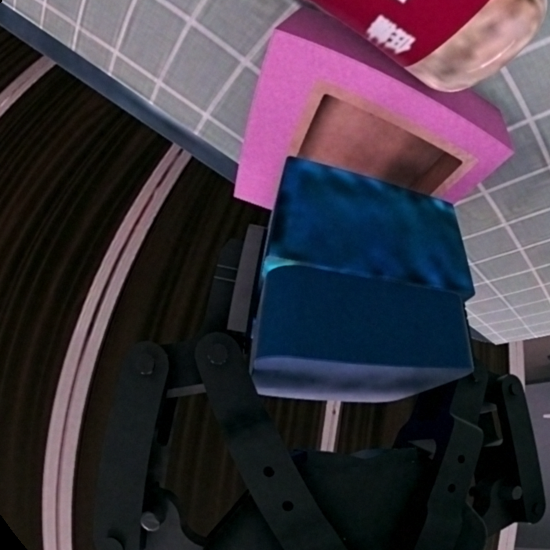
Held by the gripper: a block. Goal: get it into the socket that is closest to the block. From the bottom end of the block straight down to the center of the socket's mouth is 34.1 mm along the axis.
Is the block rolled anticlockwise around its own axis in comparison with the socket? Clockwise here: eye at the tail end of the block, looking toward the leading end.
Yes
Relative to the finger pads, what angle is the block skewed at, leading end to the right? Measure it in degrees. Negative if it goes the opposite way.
0
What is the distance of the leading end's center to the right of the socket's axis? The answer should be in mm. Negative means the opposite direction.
-3
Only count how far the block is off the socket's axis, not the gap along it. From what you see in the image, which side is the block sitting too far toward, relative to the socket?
The left
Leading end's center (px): (346, 233)
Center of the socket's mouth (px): (364, 175)
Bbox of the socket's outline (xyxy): [282, 92, 464, 233]
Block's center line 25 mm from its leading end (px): (346, 287)
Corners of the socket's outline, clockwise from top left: (324, 92), (464, 161), (391, 233), (282, 191)
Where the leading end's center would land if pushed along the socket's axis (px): (358, 175)
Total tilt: 9°
